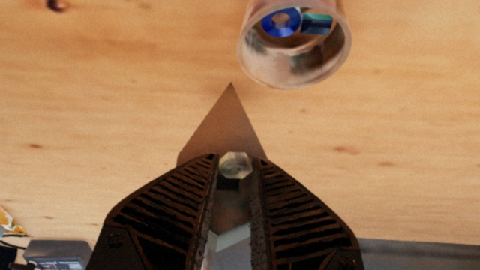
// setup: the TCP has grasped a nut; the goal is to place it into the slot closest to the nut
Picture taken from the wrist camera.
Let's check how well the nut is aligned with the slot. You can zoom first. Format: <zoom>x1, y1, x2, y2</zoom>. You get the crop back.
<zoom>200, 120, 300, 220</zoom>
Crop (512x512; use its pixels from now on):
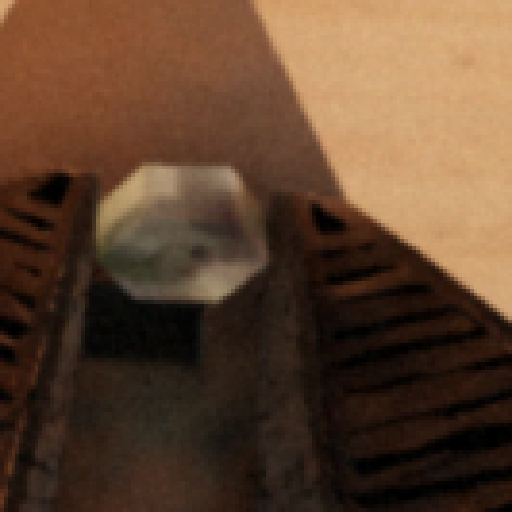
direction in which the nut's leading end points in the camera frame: [-0.10, 0.61, 0.78]
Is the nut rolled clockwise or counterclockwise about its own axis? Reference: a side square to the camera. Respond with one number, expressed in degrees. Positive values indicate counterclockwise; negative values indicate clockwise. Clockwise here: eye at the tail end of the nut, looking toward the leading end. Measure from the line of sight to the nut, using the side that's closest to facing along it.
+9
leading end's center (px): [175, 273]
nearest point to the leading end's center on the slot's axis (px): [116, 286]
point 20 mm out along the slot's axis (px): [126, 187]
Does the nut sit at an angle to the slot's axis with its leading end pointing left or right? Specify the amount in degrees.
0 degrees
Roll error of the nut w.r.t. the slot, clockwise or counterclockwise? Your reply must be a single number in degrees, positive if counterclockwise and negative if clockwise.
+5
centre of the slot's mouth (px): [113, 320]
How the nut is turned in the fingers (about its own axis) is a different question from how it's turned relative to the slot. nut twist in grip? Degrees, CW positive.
-6°
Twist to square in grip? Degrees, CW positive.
+6°
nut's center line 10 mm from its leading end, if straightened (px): [185, 206]
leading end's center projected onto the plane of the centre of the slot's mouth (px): [170, 308]
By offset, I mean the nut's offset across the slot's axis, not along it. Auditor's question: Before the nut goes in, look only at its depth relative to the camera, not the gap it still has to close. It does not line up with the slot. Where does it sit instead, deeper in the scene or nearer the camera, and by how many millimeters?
Deeper in the scene, 2 mm
